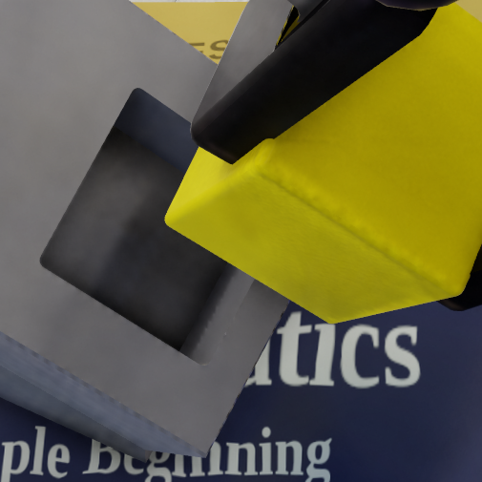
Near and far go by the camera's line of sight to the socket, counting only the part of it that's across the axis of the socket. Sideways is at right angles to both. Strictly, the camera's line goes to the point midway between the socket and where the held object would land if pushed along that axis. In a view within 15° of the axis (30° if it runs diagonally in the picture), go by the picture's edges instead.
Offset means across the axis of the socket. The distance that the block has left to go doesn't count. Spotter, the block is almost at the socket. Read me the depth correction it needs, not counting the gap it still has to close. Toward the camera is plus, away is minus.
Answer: +14.1 mm
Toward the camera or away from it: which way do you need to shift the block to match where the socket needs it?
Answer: Toward
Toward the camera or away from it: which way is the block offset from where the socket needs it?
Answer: Away
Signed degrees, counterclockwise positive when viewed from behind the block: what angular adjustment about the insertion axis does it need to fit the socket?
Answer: -2.3
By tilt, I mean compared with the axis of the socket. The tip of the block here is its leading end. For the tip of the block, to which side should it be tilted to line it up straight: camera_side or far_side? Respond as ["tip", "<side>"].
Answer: ["tip", "far_side"]
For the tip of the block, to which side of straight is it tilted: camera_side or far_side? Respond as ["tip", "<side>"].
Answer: ["tip", "camera_side"]
